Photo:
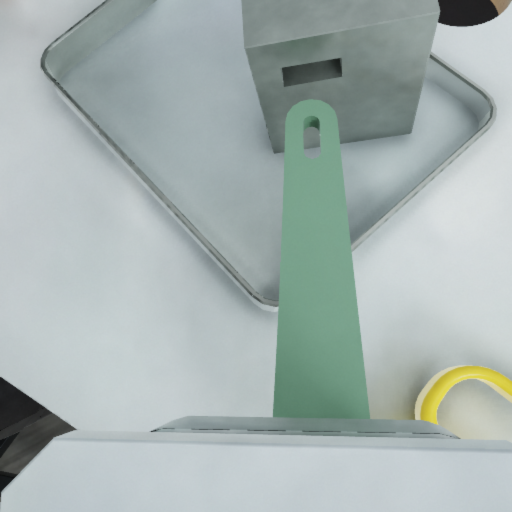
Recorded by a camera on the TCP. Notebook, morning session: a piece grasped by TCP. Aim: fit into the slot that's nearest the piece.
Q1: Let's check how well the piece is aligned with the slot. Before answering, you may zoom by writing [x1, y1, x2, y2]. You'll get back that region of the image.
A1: [160, 0, 470, 310]
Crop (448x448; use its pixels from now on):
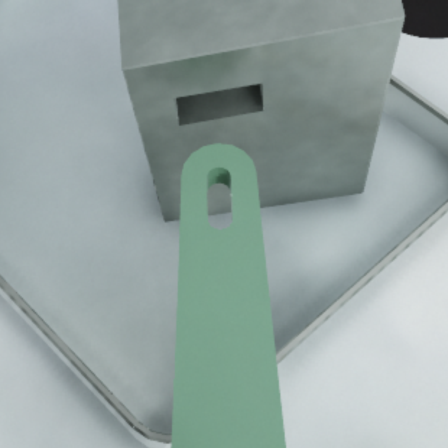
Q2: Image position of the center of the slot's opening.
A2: (219, 105)
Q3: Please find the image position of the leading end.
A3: (217, 152)
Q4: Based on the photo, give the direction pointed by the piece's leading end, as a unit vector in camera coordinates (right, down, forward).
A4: [0.01, -0.94, 0.33]
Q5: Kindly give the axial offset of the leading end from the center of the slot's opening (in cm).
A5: 1.51 cm
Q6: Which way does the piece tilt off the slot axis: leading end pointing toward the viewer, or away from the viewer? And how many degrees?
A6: Away, 1 deg
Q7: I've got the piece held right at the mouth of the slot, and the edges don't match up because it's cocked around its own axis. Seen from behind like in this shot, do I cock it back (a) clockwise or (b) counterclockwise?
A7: b
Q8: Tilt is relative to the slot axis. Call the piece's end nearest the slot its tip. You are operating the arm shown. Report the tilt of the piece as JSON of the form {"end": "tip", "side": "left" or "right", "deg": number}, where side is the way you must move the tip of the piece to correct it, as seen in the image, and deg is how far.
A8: {"end": "tip", "side": "left", "deg": 4}
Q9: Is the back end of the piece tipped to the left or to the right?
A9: left
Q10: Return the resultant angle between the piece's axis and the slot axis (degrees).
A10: 4 deg
